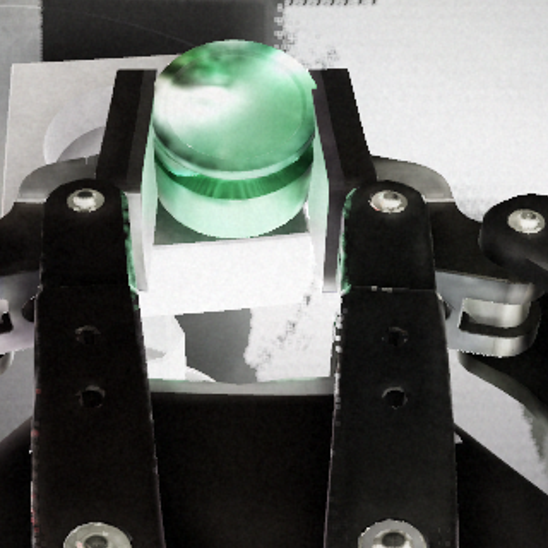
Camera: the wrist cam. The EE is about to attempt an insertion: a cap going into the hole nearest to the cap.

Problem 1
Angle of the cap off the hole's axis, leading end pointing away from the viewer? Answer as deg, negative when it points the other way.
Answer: +3

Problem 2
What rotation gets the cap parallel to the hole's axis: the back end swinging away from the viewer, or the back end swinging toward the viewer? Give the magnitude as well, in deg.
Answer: Away, 3°

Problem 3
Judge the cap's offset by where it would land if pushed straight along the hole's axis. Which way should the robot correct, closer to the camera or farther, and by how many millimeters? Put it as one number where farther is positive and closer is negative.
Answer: +11 mm

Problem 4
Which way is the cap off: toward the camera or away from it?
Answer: Toward the camera, 11 mm.
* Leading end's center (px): (233, 169)
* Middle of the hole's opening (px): (123, 141)
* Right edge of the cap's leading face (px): (314, 164)
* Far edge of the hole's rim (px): (124, 84)
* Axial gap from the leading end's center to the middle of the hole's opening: 4 mm
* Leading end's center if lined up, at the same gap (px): (121, 127)
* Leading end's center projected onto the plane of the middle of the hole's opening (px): (232, 183)
